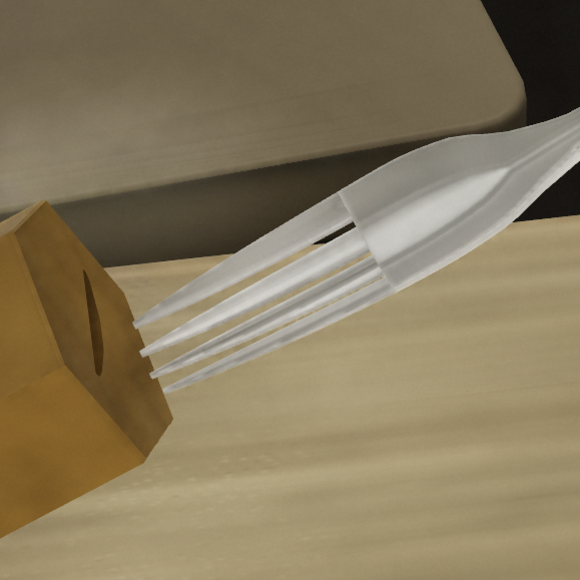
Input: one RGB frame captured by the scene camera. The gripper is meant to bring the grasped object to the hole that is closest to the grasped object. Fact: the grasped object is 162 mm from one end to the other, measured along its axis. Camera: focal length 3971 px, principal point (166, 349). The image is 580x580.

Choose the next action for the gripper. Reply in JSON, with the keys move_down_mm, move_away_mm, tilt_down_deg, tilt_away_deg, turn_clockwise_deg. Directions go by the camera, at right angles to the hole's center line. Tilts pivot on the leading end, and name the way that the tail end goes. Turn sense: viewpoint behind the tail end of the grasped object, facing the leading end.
{"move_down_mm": -7.7, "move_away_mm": 2.1, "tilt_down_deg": -1, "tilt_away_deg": -13, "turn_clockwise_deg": 0}
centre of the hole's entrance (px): (95, 327)
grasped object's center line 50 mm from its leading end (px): (458, 198)
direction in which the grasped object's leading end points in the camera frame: [-0.88, 0.46, 0.05]
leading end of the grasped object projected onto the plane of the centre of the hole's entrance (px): (117, 377)
